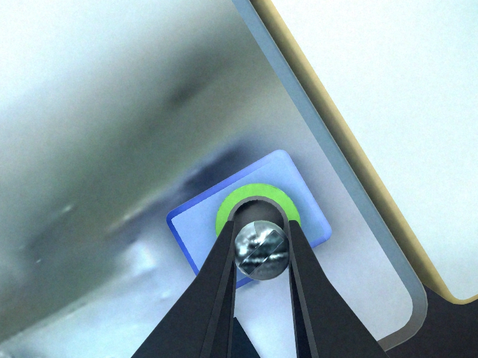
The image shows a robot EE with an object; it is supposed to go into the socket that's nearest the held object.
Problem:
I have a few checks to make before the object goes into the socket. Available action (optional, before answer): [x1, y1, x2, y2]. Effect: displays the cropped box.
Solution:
[190, 180, 340, 330]
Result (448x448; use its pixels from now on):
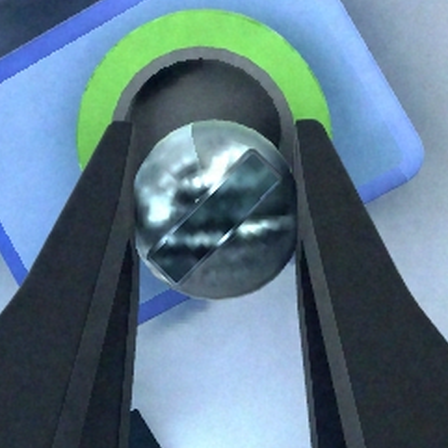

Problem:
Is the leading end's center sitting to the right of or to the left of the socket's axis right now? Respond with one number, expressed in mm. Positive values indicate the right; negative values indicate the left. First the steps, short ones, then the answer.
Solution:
Leading end at (215, 200), socket at (202, 138)
Gap along the axis ≈ 4.6 mm
Pushed straight in, it lands at (216, 192)
Its miss has a component of 14.2 px to the right
Scale that way ≈ 6.81 px/mm
Offset = 14.2 / 6.81 = 2.1 mm
Final answer: 2.1

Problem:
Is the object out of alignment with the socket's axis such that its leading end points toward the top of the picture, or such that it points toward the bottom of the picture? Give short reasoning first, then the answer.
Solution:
Leading end at (215, 200)
10 mm back along its center line: (214, 214)
If it were straight, that would be at (213, 218)
The difference has a component of 4.1 px toward the top of the picture
At about 7.63 px/mm, that's 4.1 / 7.63 = 0.5 mm
Its rear end leans asin(0.5 / 10) = 3° that way, so its leading end points toward the bottom of the picture
Final answer: down

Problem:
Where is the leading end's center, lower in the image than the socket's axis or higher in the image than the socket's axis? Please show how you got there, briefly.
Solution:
Leading end at (215, 200), socket at (202, 138)
Gap along the axis ≈ 4.6 mm
Pushed straight in, it lands at (216, 192)
Its miss has a component of 53.8 px toward the bottom of the picture
Scale that way ≈ 6.78 px/mm
Offset = 53.8 / 6.78 = 7.9 mm
Final answer: lower
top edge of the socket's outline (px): (202, 58)
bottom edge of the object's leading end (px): (215, 282)
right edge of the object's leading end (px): (297, 202)
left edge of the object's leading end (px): (134, 198)
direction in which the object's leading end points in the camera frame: [0.09, 0.04, 1.00]
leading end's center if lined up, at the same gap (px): (200, 144)
